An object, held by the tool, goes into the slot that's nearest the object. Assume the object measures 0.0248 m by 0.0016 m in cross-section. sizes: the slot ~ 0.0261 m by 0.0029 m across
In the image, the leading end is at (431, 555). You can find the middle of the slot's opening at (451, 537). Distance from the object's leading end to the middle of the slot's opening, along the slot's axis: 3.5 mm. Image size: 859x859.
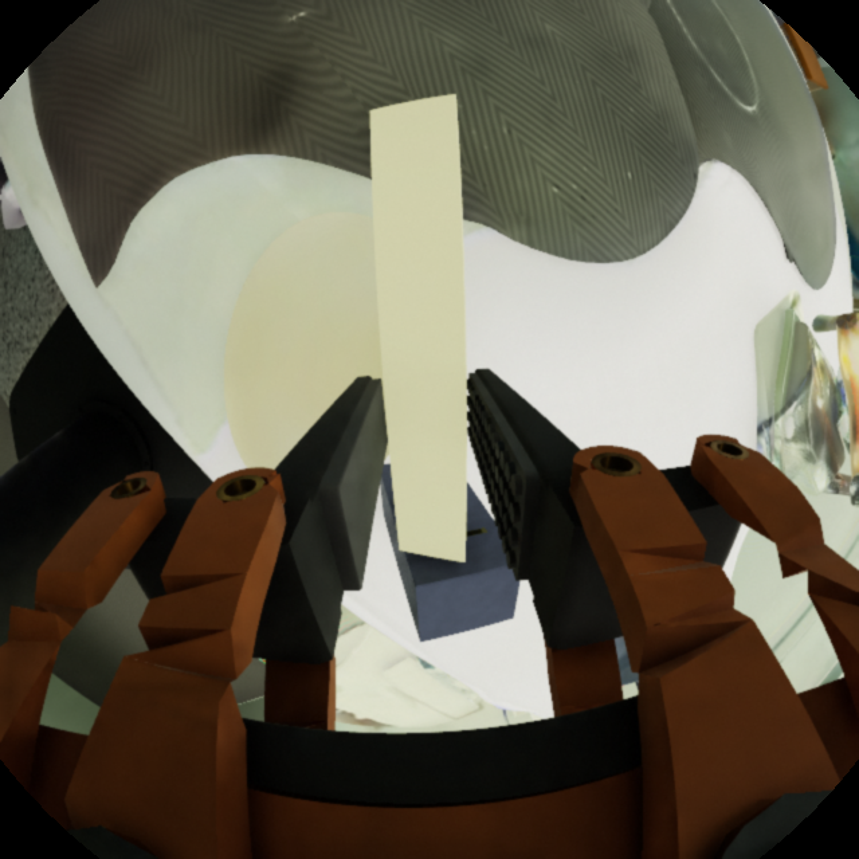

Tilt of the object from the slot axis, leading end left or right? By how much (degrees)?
right, 1°
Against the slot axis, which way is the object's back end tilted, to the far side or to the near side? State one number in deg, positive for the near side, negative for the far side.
0
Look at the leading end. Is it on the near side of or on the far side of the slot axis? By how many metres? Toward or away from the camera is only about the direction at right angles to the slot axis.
near side, 0.0150 m
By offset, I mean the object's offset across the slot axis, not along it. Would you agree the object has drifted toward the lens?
Yes
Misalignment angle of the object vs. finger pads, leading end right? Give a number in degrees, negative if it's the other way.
-1
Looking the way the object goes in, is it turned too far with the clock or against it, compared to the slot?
With it
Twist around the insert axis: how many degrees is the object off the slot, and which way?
33°, clockwise
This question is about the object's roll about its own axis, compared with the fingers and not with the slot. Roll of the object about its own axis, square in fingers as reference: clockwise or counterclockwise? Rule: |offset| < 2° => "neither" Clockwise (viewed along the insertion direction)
clockwise
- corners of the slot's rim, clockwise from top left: (418, 541), (480, 528), (483, 532), (420, 545)
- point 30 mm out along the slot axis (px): (451, 472)
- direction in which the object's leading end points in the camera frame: [0.04, 0.92, 0.38]
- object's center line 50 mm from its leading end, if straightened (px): (427, 428)
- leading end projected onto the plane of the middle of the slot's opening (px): (432, 562)
